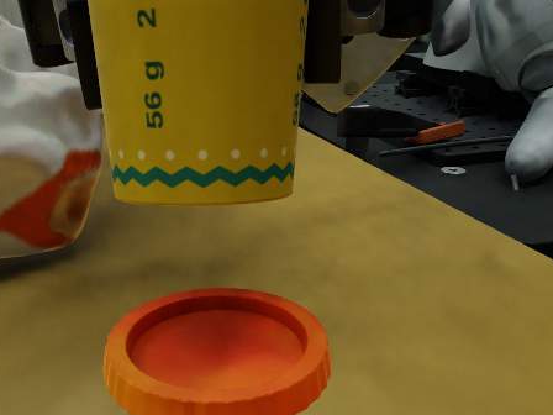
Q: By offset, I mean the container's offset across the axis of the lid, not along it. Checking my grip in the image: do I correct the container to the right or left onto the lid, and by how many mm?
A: Right, 2 mm
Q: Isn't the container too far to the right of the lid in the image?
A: No
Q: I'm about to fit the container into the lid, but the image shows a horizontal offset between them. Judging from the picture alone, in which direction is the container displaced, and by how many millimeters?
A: Left, 2 mm.
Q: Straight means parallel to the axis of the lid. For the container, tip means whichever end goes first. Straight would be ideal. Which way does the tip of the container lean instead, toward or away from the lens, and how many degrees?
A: Toward the lens, 12.4°
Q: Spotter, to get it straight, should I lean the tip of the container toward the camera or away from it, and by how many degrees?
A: Away from the camera, 12.4°
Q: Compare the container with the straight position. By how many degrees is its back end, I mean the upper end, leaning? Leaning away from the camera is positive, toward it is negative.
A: +12.4°
